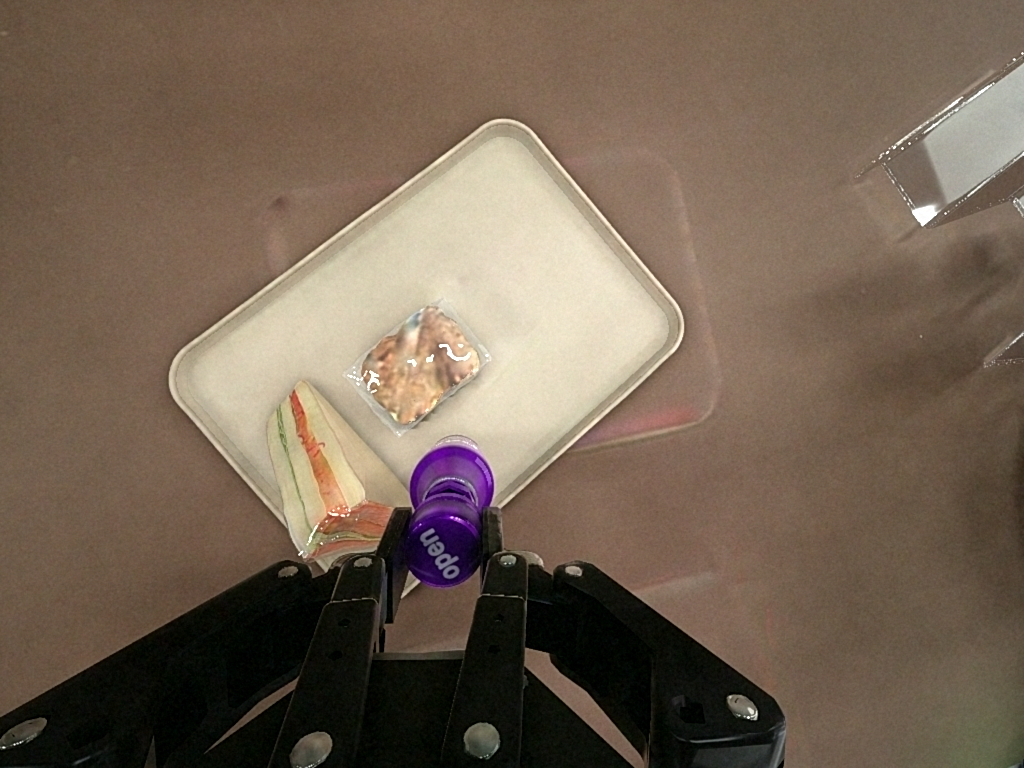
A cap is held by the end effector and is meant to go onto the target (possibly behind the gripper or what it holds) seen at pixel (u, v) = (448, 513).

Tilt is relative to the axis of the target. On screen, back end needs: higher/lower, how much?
Higher, 11°
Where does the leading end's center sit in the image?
(447, 528)
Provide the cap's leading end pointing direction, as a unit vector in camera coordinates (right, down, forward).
[-0.07, -0.13, 0.99]
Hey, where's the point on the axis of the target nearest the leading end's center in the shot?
(447, 524)
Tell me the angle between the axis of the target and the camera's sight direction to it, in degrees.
13°
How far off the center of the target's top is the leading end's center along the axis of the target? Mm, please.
Can't tell exactly when looking along the axis: roughly 1 to 21 mm. A side view would help.
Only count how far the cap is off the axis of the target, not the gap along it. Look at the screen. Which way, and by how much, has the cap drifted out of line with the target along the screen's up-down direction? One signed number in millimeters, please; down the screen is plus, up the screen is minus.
+1.8 mm
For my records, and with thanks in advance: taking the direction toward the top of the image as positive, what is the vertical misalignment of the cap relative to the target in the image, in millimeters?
-1.8 mm
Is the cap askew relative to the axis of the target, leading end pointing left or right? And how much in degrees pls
Right, 3°
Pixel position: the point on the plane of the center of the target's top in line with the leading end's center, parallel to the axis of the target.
(449, 517)
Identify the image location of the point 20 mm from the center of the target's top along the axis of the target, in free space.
(447, 525)
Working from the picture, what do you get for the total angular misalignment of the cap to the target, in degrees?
12°
